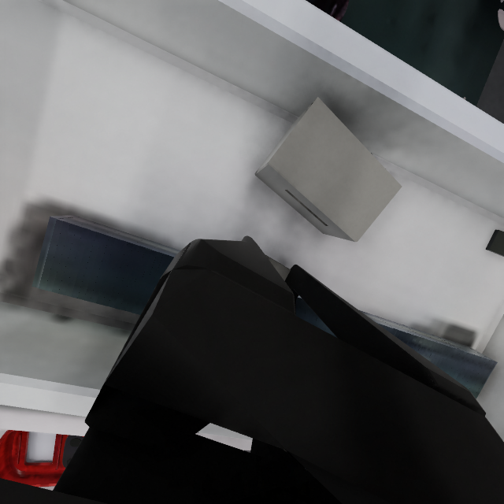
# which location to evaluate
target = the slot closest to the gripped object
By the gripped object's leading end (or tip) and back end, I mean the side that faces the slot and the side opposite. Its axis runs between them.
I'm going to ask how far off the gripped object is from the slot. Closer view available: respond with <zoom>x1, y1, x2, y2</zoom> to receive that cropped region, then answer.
<zoom>220, 170, 380, 330</zoom>
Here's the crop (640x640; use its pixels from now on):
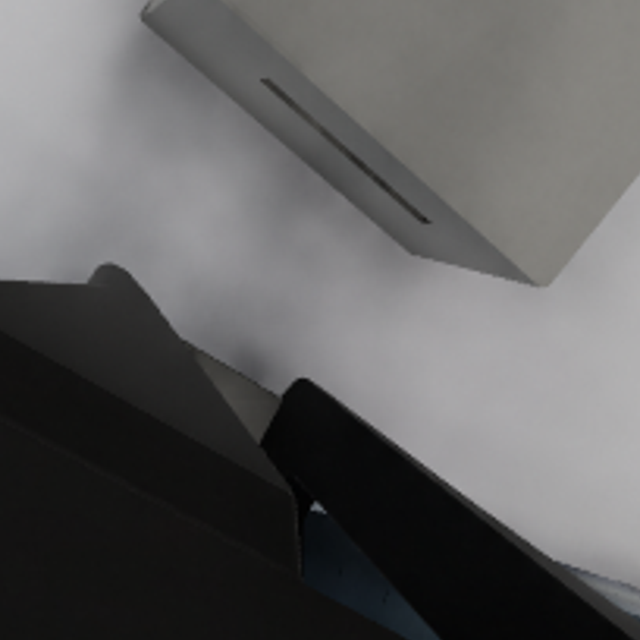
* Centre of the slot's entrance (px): (347, 153)
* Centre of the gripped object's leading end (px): (193, 346)
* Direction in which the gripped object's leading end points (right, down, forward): [0.50, -0.86, 0.07]
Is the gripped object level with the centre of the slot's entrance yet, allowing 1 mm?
No
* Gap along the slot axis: 31 mm
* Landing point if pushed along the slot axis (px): (342, 155)
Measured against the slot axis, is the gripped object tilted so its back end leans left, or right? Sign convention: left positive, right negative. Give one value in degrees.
-8
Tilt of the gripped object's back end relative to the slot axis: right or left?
Right
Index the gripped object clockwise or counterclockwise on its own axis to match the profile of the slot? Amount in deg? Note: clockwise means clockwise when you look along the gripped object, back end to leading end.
Clockwise, 12°
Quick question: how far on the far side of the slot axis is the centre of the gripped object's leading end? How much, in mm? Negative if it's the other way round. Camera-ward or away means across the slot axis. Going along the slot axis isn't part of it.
3
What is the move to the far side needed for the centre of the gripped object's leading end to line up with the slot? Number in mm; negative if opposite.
-3
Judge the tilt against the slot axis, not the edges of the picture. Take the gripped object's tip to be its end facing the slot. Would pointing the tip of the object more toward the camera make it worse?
No
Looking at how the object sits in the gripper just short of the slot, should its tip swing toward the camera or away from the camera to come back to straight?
Its tip should swing 7° toward the camera.
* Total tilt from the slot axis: 11°
